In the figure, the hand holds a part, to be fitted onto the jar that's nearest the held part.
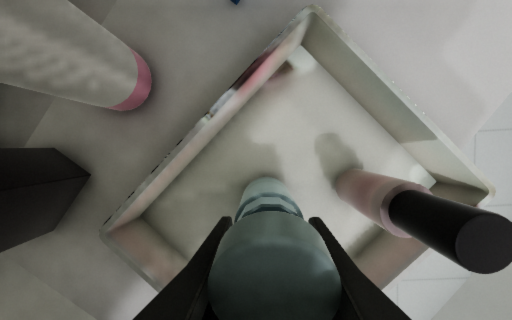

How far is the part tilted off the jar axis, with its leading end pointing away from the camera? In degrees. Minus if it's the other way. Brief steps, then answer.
Leading end at (271, 258)
10 mm back along its center line: (272, 280)
If it were straight, that would be at (273, 275)
The difference has a component of 4.8 px away from the camera
At about 2.83 px/mm, that's 4.8 / 2.83 = 1.7 mm
Its rear end leans asin(1.7 / 10) = 10° that way, so its leading end points towards the camera
Final answer: -10
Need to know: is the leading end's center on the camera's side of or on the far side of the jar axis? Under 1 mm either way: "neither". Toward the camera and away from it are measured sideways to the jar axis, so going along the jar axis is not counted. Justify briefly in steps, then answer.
Leading end at (271, 258), jar at (270, 239)
Gap along the axis ≈ 19.2 mm
Pushed straight on, it lands at (269, 235)
Its miss has a component of 4.4 px towards the camera
Scale that way ≈ 1.98 px/mm
Offset = 4.4 / 1.98 = 2.2 mm
Final answer: Camera's side
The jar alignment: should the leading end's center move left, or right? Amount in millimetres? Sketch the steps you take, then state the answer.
Leading end at (271, 258), jar at (270, 239)
Gap along the axis ≈ 19.2 mm
Pushed straight on, it lands at (269, 235)
Its miss has a component of 0.6 px left
Scale that way ≈ 2.05 px/mm
Offset = 0.6 / 2.05 = 0.3 mm
Final answer: Right, 0.3 mm
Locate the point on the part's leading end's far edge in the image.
(276, 300)
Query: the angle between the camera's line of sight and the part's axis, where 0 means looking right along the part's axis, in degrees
41°
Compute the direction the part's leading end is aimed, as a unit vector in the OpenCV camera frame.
[0.04, -0.25, 0.97]
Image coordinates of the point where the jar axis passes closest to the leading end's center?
(272, 263)
